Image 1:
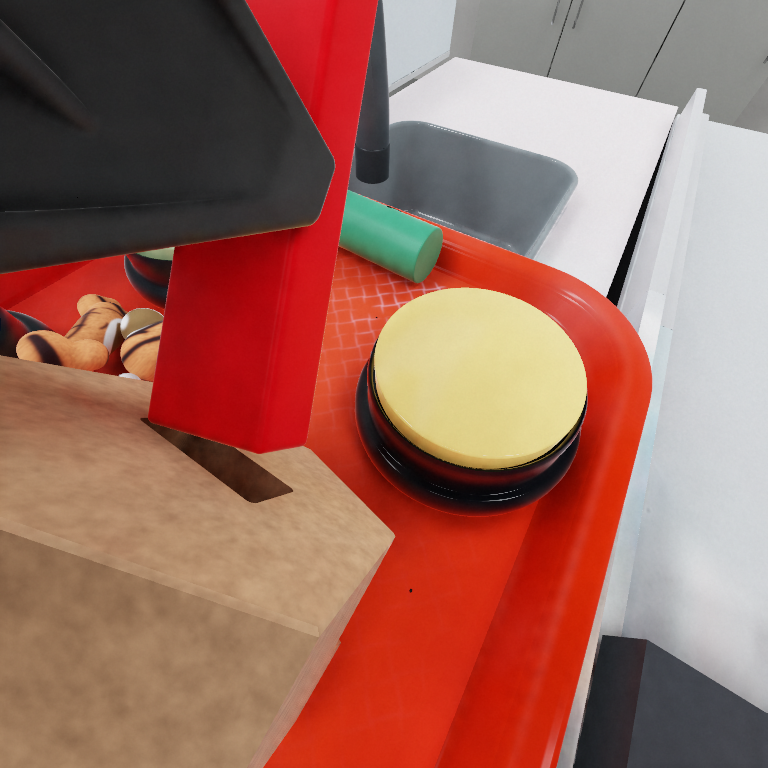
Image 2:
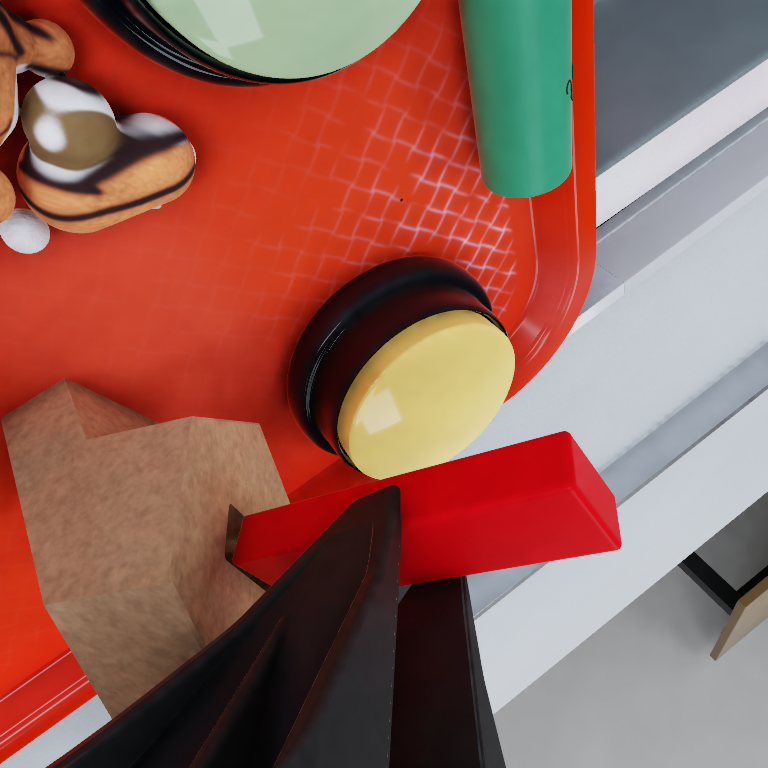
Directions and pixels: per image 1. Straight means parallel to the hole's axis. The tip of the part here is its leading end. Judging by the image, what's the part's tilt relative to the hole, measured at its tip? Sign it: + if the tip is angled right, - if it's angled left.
19°
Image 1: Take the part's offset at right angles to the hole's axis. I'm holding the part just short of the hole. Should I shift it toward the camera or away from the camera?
I should shift it away from the camera.
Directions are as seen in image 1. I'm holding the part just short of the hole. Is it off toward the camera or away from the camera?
It's off toward the camera.
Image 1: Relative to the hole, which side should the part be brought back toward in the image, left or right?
Right
